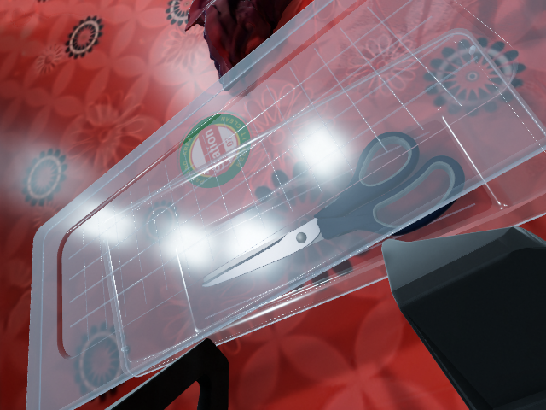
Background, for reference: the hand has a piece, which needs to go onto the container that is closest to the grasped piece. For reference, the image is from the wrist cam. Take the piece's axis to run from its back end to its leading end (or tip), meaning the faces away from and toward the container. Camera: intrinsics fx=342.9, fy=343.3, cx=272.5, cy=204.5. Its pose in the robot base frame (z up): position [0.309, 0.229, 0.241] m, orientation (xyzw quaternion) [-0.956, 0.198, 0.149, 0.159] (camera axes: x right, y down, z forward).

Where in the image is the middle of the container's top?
(284,209)

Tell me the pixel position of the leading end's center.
(225,188)

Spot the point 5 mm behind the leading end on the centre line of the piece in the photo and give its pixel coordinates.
(218,184)

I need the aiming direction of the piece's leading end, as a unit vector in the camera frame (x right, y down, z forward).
[0.50, 0.32, 0.81]

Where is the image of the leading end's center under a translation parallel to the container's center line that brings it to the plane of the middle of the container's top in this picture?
(267,213)

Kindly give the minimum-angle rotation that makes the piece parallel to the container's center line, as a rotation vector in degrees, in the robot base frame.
[9, 7, 0]

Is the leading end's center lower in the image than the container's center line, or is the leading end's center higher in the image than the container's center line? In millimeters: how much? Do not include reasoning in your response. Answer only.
lower, 2 mm

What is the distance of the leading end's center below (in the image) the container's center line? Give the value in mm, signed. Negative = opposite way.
2

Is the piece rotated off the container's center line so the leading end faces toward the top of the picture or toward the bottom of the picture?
down

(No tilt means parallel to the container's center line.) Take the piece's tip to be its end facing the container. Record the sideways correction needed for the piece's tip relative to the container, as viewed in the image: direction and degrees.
Left, 10°

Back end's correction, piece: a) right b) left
a

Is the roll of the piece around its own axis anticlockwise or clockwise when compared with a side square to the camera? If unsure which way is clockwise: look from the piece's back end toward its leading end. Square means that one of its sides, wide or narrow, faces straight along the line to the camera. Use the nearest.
clockwise

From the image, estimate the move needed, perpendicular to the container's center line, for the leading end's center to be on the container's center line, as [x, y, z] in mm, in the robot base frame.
[11.4, -2.7, 0.0]

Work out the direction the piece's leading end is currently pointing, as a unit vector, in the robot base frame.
[0.12, -0.15, -0.98]

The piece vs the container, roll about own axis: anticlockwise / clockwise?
anticlockwise

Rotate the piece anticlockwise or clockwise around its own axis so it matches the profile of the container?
clockwise

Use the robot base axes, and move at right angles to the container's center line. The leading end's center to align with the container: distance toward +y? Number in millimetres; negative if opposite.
-3
